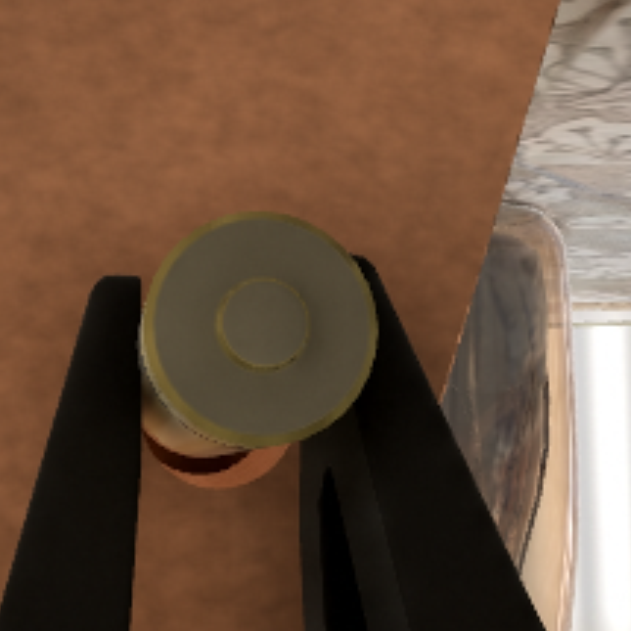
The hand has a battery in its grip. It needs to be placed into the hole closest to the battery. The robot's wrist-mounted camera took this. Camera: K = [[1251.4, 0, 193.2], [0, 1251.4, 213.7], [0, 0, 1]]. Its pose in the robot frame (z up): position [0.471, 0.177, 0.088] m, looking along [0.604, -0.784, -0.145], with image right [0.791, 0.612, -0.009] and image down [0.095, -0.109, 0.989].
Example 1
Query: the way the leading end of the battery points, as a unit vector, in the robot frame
[0.55, -0.83, 0.06]
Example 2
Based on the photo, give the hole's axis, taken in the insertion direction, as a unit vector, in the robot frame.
[0.55, -0.84, 0.00]
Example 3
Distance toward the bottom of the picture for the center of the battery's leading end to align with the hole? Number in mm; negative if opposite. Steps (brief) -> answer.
Leading end at (200, 383), hole at (218, 406)
Gap along the axis ≈ 3.8 mm
Pushed straight in, it lands at (197, 383)
Its miss has a component of 23.0 px toward the top of the picture
Scale that way ≈ 10.05 px/mm
Offset = 23.0 / 10.05 = 2.3 mm
Answer: +2.3
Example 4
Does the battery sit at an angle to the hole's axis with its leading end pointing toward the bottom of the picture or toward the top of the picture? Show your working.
Leading end at (200, 383)
50 mm back along its center line: (265, 322)
If it were straight, that would be at (271, 374)
The difference has a component of 52.7 px toward the top of the picture
At about 17.21 px/mm, that's 52.7 / 17.21 = 3.1 mm
Its tail end leans asin(3.1 / 50) = 4° that way, so its leading end points toward the bottom of the picture
Answer: Down
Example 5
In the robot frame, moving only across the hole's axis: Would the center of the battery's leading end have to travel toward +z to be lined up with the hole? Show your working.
Move to the right ≈ 2.2 mm, along [0.84, 0.55, -0.01]
Move toward the bottom of the picture ≈ 2.3 mm, along [0.01, 0.00, 1.00]
z: 2.2 × -0.01 + 2.3 × 1.0 = 2.3 mm
Answer: Yes
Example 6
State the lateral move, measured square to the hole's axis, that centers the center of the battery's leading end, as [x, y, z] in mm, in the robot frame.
[1.8, 1.2, 2.3]
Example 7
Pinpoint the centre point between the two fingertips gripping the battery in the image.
(225, 299)
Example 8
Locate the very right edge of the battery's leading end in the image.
(272, 383)
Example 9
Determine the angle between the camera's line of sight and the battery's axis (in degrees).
6
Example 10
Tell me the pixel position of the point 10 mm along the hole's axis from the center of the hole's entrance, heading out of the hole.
(229, 407)
